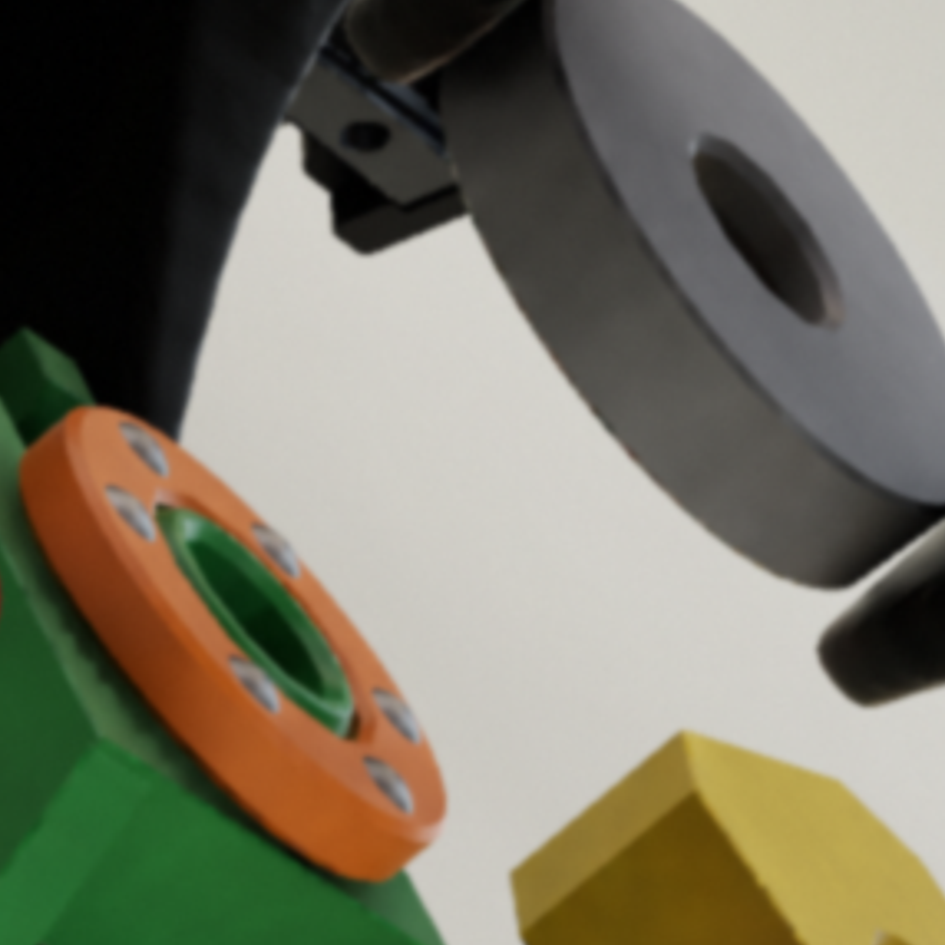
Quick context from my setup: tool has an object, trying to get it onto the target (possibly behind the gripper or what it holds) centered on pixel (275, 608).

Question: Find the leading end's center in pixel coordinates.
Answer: (653, 316)
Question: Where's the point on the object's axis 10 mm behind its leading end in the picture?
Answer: (762, 235)
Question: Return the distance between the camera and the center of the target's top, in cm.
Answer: 68.9 cm
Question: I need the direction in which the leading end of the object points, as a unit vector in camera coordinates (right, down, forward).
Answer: [-0.75, 0.55, 0.35]
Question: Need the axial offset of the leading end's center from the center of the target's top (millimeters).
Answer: 34.7
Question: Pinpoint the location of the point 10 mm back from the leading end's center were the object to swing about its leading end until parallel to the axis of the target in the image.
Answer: (760, 225)
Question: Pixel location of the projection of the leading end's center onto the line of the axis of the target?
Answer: (641, 296)
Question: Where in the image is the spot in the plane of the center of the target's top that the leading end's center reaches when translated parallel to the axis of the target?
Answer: (286, 629)
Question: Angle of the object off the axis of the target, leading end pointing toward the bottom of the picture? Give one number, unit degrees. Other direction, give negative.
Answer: -4
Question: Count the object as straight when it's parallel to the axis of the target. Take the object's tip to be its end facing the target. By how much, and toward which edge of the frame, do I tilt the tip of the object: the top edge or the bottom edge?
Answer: 4° toward the bottom edge
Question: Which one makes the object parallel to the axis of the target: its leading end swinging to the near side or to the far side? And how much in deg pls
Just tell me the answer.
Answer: 8 degrees to the near side
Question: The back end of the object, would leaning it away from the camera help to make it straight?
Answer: Yes
